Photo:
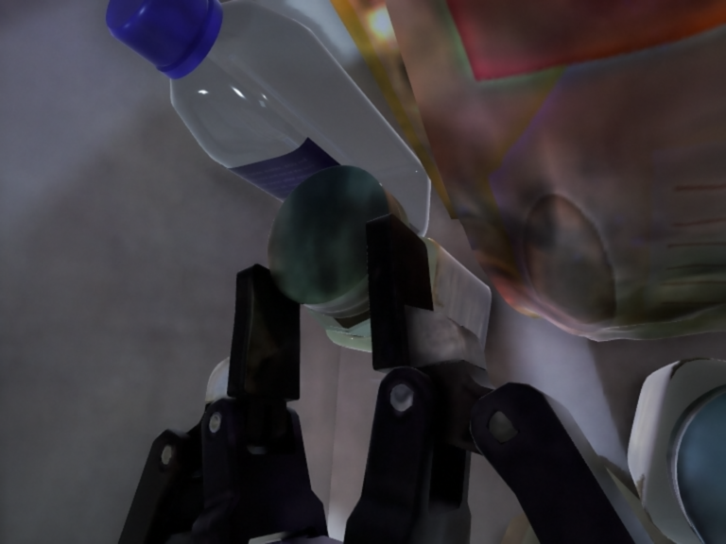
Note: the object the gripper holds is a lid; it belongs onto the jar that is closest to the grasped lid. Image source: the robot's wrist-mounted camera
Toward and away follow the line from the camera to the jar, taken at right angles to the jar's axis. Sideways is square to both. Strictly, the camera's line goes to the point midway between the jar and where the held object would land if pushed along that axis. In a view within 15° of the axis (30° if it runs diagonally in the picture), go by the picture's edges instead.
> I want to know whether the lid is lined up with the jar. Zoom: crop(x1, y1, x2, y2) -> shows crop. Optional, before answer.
crop(280, 150, 520, 390)
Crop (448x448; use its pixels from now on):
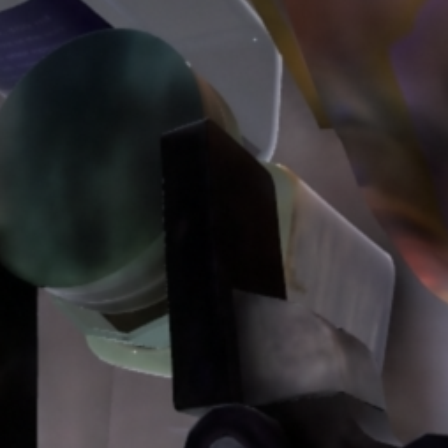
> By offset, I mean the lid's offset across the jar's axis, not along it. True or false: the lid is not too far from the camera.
True
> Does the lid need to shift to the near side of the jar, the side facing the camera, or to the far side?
far
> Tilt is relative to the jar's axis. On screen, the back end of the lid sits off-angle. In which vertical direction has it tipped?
Up
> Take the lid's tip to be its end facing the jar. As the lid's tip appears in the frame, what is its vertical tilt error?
Tip tilted down
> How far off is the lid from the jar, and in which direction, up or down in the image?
8.7 mm up
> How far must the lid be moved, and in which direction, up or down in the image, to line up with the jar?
8.7 mm down
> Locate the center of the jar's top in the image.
(123, 237)
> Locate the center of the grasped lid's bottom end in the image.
(128, 186)
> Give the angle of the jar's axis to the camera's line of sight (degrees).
37 degrees
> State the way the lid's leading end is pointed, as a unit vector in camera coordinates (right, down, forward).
[0.49, 0.30, 0.82]
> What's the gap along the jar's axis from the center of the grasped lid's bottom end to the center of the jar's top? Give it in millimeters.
10.3 mm
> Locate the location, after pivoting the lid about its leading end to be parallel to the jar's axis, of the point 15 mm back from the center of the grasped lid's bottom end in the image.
(77, 158)
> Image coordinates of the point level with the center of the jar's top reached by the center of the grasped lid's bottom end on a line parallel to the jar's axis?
(158, 202)
